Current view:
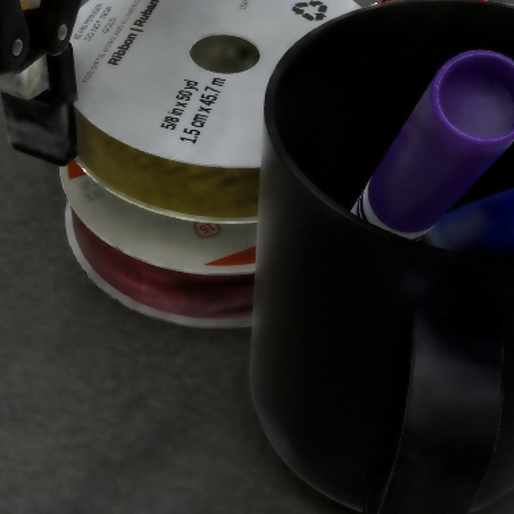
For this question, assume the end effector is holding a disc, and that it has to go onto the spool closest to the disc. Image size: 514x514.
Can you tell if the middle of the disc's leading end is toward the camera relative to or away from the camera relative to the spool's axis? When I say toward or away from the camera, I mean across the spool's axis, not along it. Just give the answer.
away
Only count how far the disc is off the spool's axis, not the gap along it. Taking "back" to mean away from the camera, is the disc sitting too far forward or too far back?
too far back
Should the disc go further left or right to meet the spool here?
left
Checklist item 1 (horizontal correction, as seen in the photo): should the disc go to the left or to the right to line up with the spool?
Left
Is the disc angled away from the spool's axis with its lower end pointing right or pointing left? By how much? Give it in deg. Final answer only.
2° left
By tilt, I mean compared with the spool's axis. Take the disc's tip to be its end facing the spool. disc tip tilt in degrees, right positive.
-2
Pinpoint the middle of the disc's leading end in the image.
(219, 110)
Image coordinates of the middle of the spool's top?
(215, 154)
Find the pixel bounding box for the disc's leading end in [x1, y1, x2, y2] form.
[58, 19, 383, 224]
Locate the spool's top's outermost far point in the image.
(218, 59)
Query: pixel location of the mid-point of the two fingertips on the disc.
(126, 102)
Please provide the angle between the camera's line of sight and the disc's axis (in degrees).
51
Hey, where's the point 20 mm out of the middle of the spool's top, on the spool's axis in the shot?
(217, 104)
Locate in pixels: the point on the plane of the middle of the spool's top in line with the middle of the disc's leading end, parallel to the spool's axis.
(218, 143)
